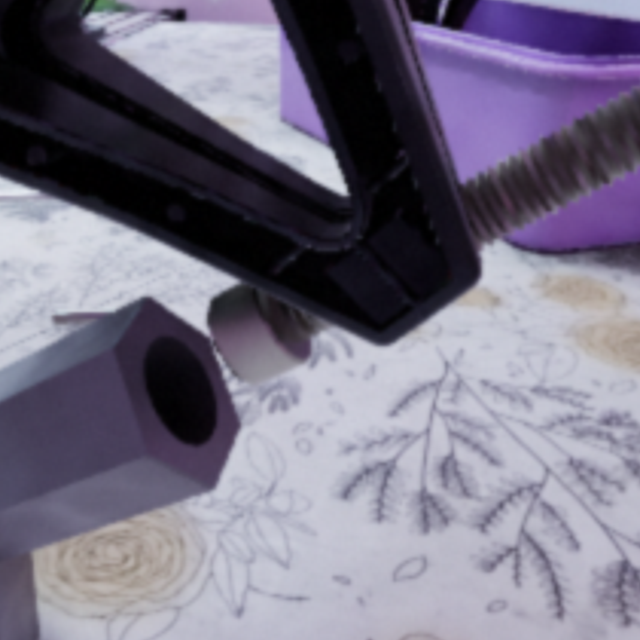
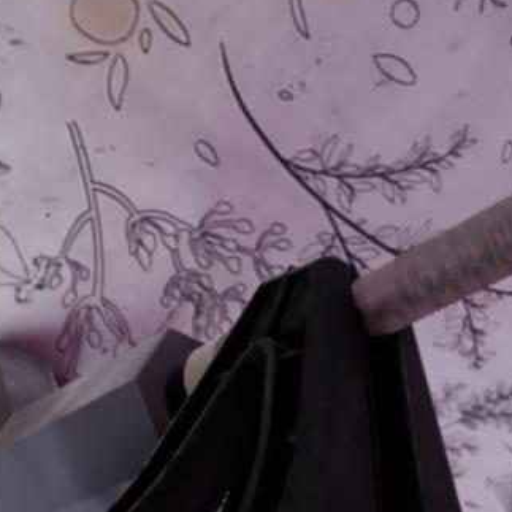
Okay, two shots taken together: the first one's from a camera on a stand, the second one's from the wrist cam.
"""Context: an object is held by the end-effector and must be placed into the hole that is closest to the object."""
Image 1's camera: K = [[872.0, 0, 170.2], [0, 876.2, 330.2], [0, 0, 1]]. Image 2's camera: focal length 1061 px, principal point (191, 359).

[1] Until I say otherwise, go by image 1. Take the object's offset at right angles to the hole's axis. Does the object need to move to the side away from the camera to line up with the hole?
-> No
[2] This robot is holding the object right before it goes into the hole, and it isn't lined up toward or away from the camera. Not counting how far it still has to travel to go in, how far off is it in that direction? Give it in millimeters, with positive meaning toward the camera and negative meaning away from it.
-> -4 mm
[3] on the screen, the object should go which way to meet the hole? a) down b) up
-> a
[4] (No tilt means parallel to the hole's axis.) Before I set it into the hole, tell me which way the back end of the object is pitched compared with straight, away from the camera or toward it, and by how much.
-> Away from the camera by 4°
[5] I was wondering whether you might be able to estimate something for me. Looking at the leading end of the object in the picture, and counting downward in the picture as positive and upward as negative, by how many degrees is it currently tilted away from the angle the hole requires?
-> +4°
